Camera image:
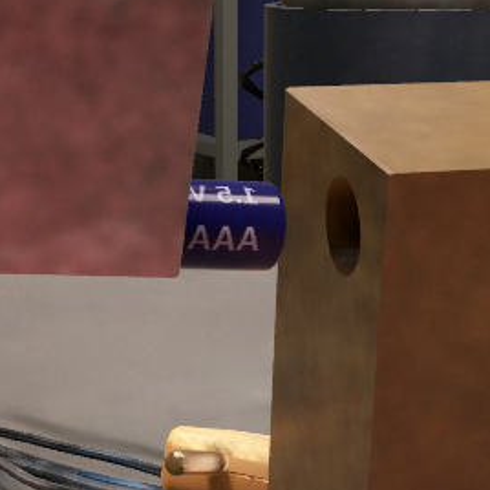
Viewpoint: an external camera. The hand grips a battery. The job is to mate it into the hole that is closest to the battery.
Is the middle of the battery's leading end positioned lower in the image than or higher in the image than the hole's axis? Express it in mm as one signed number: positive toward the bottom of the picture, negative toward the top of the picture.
0
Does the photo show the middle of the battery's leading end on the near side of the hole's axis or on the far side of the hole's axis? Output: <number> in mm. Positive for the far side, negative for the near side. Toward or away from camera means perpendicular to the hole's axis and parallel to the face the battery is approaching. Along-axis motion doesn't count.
-6
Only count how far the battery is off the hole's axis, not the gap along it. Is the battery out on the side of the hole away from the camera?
No
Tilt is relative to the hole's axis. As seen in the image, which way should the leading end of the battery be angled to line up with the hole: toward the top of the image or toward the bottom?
top
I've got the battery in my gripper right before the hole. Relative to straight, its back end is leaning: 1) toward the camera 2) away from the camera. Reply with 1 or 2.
1
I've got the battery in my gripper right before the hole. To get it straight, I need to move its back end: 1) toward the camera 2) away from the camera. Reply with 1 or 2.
2
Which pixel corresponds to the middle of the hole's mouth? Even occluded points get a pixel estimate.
(342,225)
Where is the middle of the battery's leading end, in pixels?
(271,226)
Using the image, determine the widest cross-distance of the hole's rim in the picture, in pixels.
102
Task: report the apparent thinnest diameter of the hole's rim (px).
34
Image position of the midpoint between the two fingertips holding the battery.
(46,216)
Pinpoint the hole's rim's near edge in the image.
(360,224)
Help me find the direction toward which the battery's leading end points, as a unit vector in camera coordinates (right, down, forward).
[0.94, 0.06, 0.33]
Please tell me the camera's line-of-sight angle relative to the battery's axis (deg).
67
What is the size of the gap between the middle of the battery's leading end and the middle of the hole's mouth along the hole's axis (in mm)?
11
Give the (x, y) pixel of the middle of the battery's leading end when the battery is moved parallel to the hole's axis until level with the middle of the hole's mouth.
(360,221)
